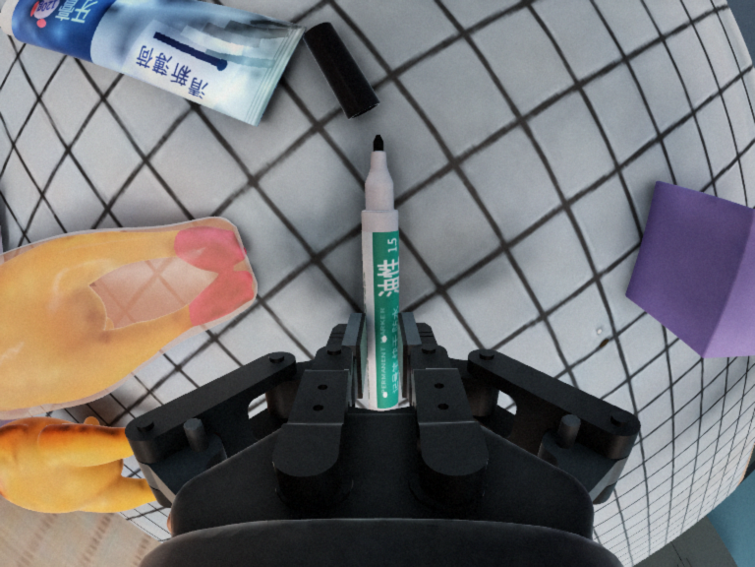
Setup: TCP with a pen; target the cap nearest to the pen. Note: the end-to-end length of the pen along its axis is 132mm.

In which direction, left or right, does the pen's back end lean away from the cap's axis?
left

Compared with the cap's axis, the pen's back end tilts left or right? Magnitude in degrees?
left, 27 degrees

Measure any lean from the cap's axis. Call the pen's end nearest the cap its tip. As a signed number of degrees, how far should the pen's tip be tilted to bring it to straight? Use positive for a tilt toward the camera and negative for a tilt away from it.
+9°

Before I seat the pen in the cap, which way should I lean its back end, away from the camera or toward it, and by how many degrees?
Away from the camera, by 9 degrees.

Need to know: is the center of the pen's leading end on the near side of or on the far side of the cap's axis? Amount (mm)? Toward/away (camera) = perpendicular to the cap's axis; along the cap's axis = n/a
Unclear from this view: probably between 5 mm to the near side and 15 mm to the far side. A closer look or another angle would help.

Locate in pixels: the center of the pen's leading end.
(378, 134)

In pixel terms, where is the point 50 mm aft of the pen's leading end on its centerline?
(380, 254)

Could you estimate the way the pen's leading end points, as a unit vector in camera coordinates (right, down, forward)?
[-0.02, -0.96, -0.27]

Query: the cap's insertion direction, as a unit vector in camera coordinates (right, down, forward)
[-0.47, -0.81, -0.34]

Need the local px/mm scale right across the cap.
2.5

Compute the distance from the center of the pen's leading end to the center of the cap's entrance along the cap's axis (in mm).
11 mm

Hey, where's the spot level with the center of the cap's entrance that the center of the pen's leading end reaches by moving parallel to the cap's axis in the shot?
(364, 111)
